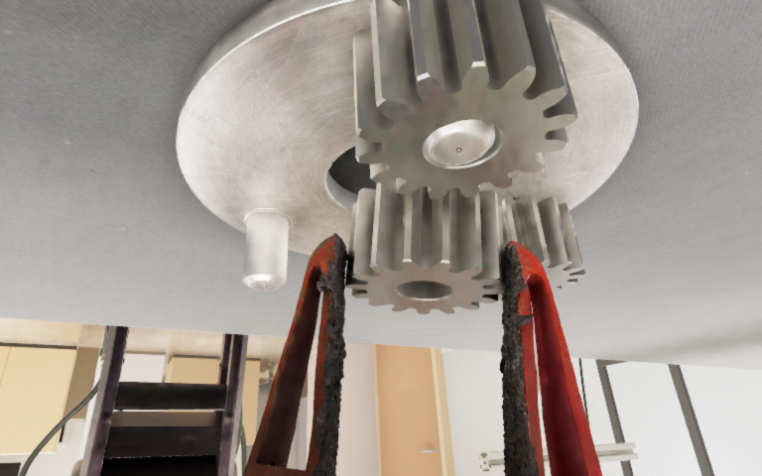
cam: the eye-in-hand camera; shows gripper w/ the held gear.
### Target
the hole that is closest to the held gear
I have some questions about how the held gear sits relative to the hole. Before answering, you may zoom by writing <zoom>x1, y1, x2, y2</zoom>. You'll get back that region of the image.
<zoom>290, 30, 610, 350</zoom>
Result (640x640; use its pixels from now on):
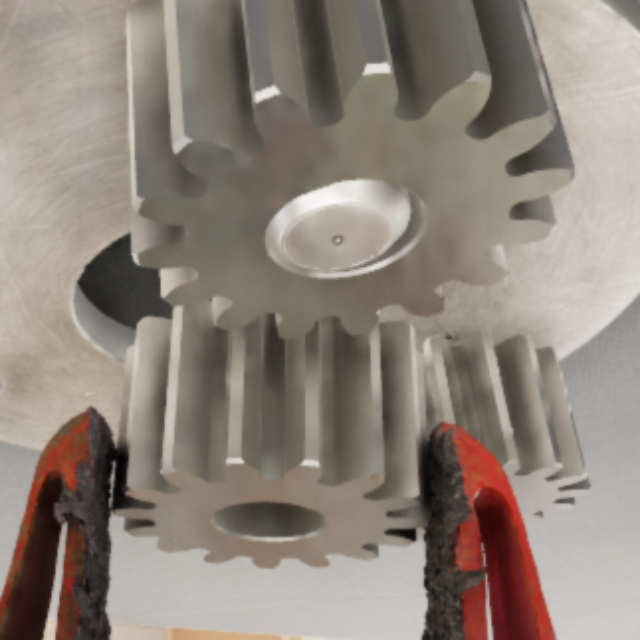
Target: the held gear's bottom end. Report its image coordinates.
[272, 359]
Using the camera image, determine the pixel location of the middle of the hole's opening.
[229, 305]
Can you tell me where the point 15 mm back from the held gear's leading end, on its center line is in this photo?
[270, 453]
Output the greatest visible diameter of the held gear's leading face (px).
295 px
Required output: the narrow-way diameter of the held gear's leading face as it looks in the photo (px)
144 px
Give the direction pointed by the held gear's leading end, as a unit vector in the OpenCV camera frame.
[0.06, -0.90, 0.43]
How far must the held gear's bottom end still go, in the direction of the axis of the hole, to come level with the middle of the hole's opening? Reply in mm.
15.6 mm
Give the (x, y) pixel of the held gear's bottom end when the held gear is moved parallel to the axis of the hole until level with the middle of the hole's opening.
[262, 270]
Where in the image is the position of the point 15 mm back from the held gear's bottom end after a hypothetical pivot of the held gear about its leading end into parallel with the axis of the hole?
[282, 454]
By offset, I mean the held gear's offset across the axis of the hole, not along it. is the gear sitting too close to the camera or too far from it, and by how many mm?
too close to the camera, 9.2 mm
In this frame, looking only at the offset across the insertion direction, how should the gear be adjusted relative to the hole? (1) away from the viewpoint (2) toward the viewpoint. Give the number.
1
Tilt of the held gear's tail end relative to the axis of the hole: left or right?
left
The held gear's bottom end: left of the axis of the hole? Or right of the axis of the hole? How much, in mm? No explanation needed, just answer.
right, 5.7 mm
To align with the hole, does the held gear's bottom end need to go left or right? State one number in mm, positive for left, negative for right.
5.7
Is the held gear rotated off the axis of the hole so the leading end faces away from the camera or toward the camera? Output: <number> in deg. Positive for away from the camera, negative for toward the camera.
2
